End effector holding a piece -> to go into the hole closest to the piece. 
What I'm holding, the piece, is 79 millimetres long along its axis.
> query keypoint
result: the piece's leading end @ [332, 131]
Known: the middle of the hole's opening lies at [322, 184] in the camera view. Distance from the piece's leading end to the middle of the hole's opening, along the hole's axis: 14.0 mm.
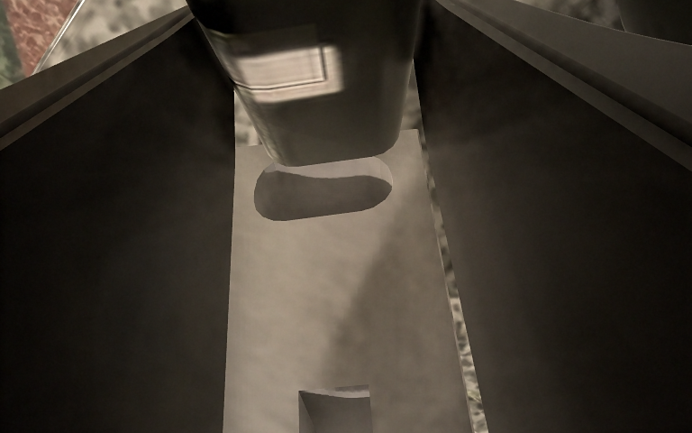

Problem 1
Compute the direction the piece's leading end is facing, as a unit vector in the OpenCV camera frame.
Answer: [0.04, 0.22, 0.97]
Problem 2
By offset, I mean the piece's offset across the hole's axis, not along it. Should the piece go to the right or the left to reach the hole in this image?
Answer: The left
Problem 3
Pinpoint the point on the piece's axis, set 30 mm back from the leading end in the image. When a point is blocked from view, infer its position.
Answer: [318, 47]
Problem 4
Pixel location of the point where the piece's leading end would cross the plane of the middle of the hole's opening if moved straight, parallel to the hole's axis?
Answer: [339, 180]
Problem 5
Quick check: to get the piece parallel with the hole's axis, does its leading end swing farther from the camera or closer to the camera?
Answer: Closer
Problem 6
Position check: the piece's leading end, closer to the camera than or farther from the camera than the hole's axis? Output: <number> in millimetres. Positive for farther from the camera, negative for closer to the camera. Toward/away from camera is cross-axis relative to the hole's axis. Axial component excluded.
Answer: 0.4
